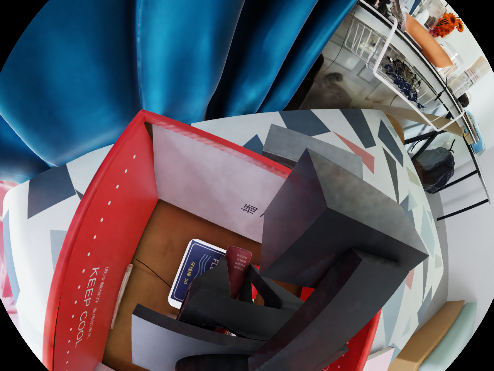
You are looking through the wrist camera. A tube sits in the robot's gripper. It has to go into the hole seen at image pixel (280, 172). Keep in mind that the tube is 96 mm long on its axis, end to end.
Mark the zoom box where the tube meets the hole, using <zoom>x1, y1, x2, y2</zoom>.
<zoom>160, 120, 350, 310</zoom>
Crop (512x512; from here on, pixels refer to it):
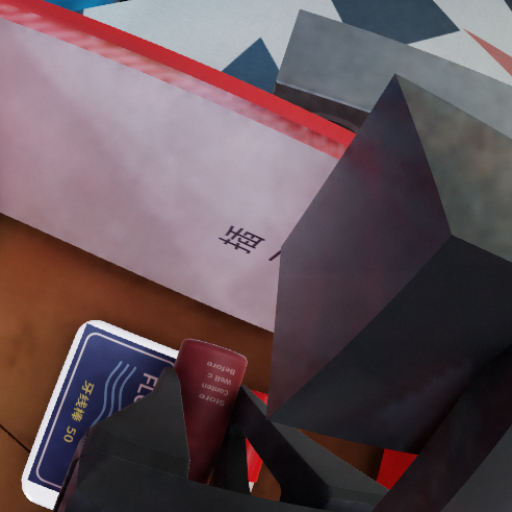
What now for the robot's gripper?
Move the tube 0.0153 m to the right and 0.0183 m toward the viewer. Then guide it straight in.
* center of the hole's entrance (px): (325,140)
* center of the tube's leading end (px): (216,347)
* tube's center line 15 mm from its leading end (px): (202,390)
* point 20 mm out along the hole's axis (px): (312,191)
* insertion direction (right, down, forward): [0.30, -0.86, 0.42]
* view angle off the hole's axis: 58.3°
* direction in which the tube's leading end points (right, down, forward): [0.30, -0.86, 0.41]
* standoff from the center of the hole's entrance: 0.0757 m
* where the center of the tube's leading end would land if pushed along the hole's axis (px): (278,153)
